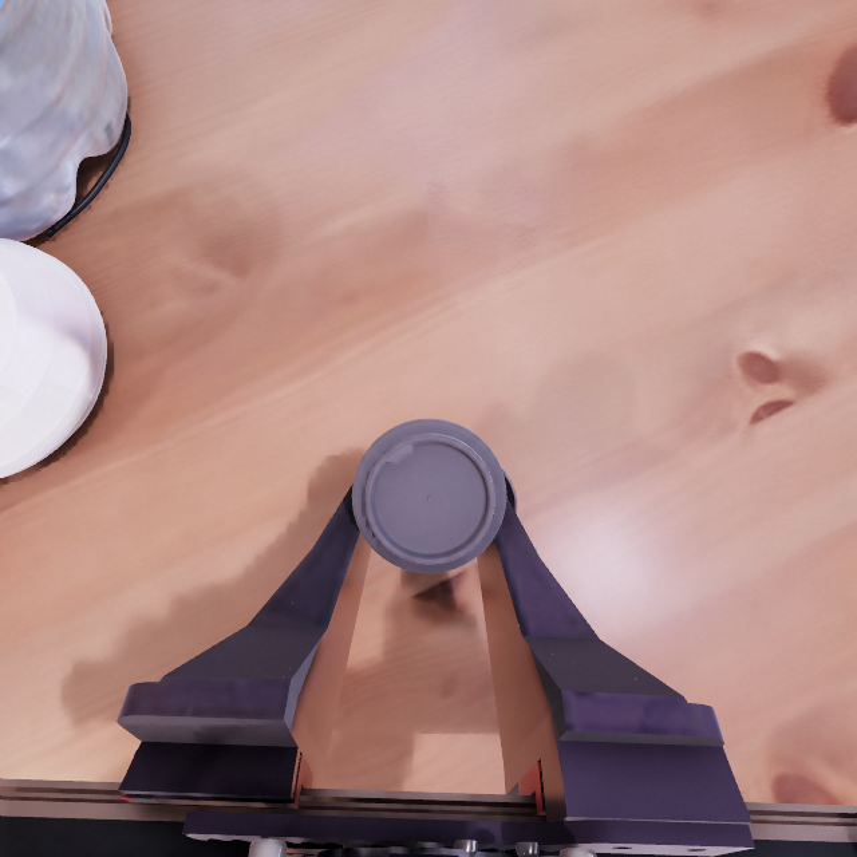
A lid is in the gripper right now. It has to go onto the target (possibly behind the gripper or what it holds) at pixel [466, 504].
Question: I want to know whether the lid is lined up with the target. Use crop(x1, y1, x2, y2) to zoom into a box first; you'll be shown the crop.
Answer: crop(300, 370, 590, 660)
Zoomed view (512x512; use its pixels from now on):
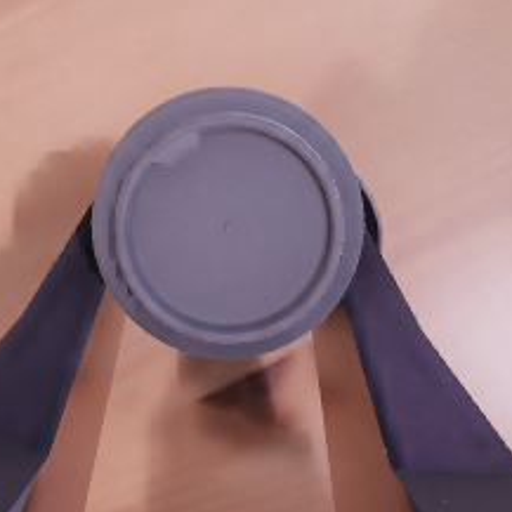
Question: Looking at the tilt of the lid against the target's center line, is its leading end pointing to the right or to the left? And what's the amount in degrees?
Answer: Left, 1.5°
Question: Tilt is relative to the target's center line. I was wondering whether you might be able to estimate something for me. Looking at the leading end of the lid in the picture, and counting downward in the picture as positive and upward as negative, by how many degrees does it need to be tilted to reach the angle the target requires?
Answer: +13.1°
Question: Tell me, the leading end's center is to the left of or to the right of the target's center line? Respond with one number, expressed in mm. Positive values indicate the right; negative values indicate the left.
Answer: -11
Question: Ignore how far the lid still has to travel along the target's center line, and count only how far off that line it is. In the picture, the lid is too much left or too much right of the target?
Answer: Too much left
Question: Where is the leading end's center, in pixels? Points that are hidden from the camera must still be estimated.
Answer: x=227, y=220
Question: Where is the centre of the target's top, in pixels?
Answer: x=293, y=236
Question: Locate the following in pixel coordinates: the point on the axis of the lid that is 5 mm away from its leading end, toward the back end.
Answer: x=228, y=226
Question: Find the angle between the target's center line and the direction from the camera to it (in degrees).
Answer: 5.4°
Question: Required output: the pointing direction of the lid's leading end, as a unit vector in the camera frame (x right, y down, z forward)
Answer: [-0.03, -0.03, 1.00]
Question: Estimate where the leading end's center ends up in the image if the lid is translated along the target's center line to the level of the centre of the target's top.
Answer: x=227, y=237
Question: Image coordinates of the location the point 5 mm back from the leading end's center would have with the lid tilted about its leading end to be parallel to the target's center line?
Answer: x=227, y=217
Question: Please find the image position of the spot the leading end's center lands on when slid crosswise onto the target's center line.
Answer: x=310, y=219
